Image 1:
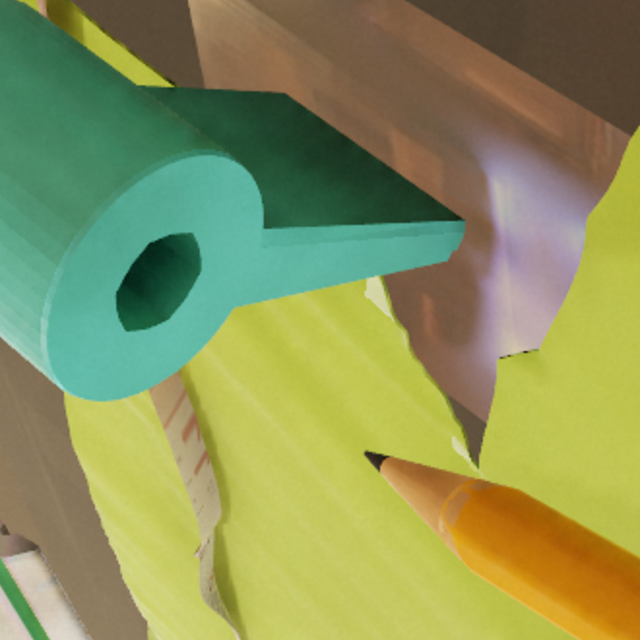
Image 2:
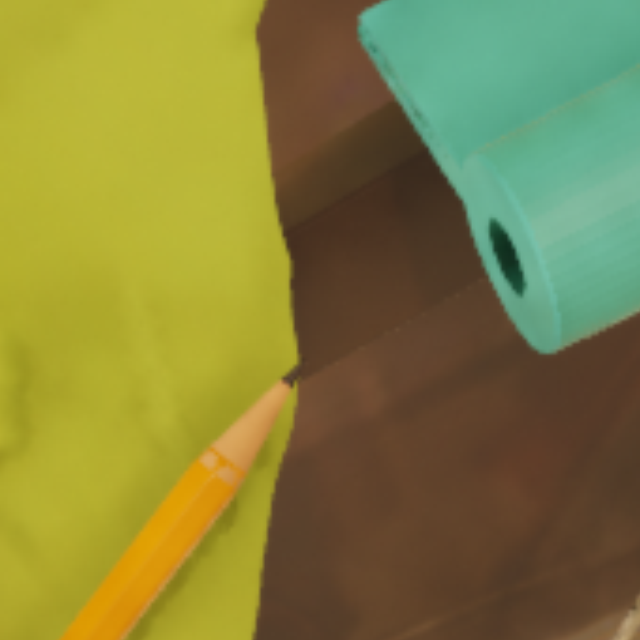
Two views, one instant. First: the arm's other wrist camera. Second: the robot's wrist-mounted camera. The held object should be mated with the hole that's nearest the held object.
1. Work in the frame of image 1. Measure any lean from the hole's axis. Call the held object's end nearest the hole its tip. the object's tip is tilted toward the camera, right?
no
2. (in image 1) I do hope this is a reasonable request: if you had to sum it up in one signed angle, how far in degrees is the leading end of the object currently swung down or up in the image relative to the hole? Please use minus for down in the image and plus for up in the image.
-4.8°
